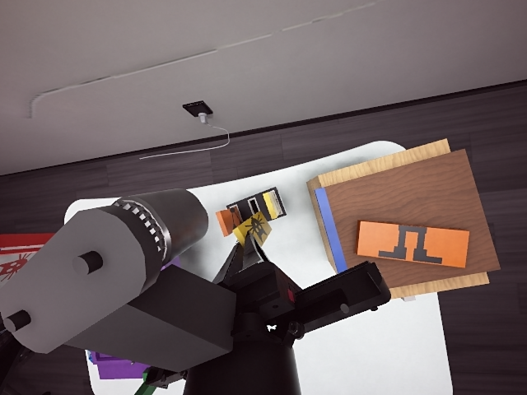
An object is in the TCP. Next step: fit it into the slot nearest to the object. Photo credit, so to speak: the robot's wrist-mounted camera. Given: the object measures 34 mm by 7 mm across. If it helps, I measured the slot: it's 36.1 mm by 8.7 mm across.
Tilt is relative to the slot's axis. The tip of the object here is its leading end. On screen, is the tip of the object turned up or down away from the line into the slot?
up
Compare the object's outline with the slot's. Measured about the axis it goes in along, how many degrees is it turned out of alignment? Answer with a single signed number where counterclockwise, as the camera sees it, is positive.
+11.2 degrees
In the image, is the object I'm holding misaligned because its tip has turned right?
Yes
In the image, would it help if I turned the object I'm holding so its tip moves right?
No
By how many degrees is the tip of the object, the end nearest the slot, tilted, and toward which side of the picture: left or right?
4.8° to the right
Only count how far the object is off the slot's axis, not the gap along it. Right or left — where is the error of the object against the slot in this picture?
Right
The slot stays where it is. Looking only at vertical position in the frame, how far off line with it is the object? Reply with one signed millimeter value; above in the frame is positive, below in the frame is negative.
-14 mm
